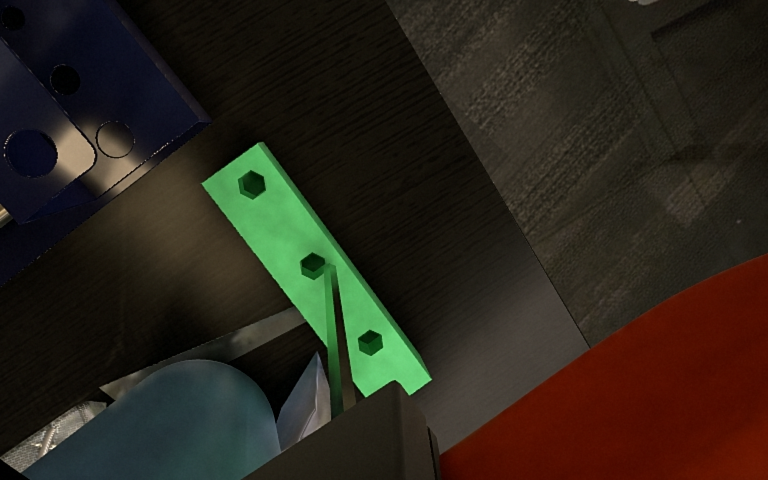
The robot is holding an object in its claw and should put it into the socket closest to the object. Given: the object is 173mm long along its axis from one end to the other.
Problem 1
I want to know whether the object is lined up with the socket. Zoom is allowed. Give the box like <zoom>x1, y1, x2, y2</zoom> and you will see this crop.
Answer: <zoom>270, 210, 390, 330</zoom>
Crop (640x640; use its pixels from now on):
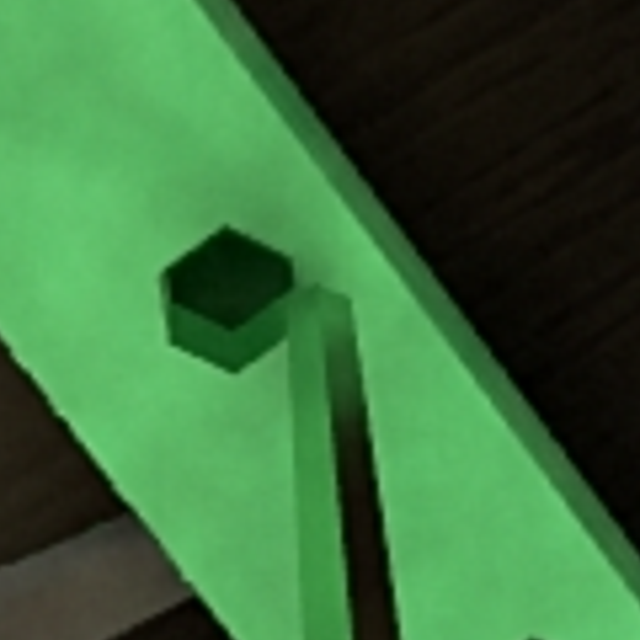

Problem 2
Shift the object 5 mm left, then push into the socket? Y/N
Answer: No. Tilt the object's back end 2° down in the image, pivoting on its leading end. Then make that move, and push it straight in.

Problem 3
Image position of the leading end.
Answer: x=319, y=318

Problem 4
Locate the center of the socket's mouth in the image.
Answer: x=229, y=300

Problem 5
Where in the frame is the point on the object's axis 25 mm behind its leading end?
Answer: x=346, y=395

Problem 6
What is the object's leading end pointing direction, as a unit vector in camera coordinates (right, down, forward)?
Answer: [-0.14, -0.12, 0.98]

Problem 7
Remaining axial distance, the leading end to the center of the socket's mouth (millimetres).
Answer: Unclear when looking along the axis: probably 0 to 14 mm. A side view would settle it.

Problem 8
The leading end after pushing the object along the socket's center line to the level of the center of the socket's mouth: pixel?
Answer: x=319, y=317

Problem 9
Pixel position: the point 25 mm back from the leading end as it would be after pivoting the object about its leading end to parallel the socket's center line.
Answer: x=334, y=414
